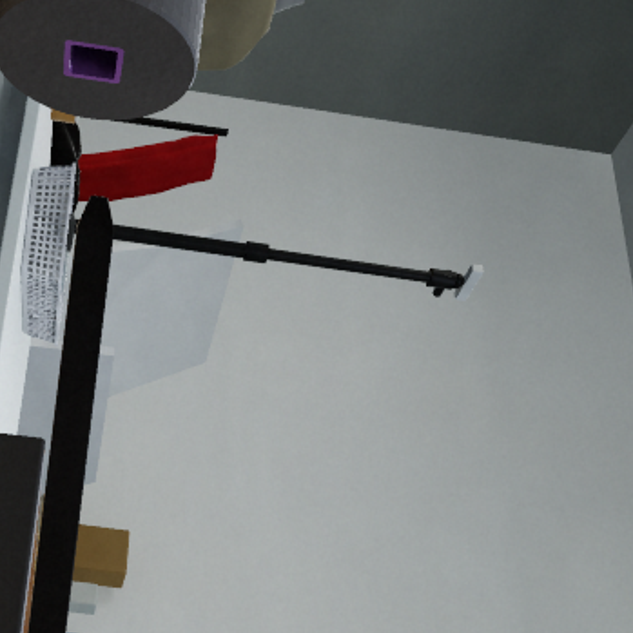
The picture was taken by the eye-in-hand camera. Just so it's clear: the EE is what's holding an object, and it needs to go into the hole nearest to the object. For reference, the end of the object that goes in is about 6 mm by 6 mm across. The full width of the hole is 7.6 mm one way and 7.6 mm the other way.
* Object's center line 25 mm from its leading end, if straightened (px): [80, 355]

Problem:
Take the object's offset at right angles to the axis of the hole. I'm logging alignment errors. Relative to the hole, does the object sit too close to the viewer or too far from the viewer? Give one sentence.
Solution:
It sits too close to the viewer.

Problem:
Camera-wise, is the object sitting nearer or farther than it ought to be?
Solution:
nearer
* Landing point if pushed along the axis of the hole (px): [116, 59]
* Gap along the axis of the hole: 22.2 mm

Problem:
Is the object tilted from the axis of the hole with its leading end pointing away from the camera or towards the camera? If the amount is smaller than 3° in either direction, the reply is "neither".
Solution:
Away

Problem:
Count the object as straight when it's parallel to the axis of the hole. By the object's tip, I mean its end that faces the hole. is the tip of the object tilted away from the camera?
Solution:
yes
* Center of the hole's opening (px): [93, 62]
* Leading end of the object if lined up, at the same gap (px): [76, 201]
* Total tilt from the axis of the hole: 4°
